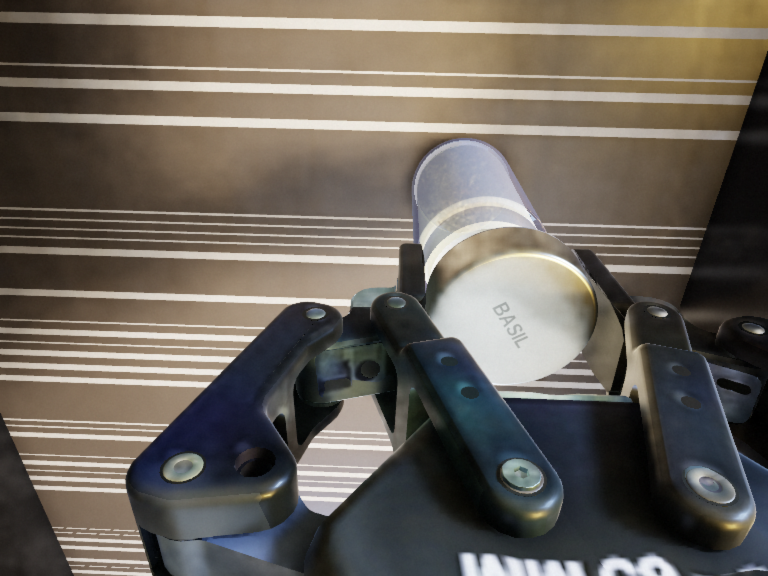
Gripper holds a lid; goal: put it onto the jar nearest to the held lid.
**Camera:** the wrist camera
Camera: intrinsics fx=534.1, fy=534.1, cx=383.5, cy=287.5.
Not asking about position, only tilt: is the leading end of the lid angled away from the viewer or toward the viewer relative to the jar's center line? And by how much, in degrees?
Toward, 3.8 deg
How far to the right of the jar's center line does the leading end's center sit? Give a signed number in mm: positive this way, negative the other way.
3.3
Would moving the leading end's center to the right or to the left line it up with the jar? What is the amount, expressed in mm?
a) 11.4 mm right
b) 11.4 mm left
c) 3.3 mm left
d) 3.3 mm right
c
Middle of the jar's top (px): [482, 264]
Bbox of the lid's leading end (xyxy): [425, 225, 583, 355]
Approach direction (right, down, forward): [0.03, -0.50, 0.87]
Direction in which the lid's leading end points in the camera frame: [0.02, -0.55, 0.83]
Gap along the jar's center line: 21.3 mm
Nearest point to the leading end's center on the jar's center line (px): [491, 298]
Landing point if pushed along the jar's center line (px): [492, 261]
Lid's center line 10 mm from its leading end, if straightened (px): [509, 314]
